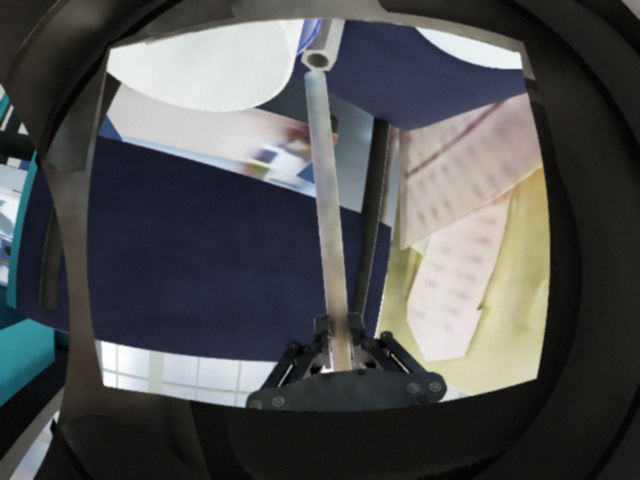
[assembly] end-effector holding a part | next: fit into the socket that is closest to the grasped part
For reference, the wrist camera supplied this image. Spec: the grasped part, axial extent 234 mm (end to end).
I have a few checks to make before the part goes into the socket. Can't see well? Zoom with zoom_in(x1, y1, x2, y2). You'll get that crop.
zoom_in(260, 40, 360, 140)
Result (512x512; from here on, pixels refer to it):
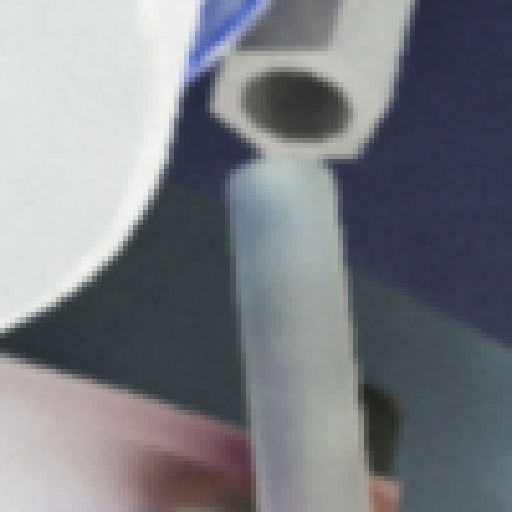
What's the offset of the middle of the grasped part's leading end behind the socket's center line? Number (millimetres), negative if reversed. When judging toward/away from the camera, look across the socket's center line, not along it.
1
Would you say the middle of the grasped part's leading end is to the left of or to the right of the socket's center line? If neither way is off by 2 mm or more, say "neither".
neither
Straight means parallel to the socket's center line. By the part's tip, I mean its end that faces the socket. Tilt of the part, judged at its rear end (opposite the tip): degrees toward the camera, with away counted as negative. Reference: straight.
-11°
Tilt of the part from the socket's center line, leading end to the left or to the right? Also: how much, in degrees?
Left, 17°
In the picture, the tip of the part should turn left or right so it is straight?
right
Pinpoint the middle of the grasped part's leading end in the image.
(280, 178)
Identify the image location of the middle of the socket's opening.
(296, 106)
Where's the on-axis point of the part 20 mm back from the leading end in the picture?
(295, 319)
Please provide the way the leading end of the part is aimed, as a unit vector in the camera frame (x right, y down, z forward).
[-0.09, -0.99, -0.11]
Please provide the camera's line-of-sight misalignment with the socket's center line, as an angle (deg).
47°
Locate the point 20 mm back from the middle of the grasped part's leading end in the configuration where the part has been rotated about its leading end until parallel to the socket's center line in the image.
(248, 300)
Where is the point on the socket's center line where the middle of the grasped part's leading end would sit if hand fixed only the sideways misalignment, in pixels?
(278, 175)
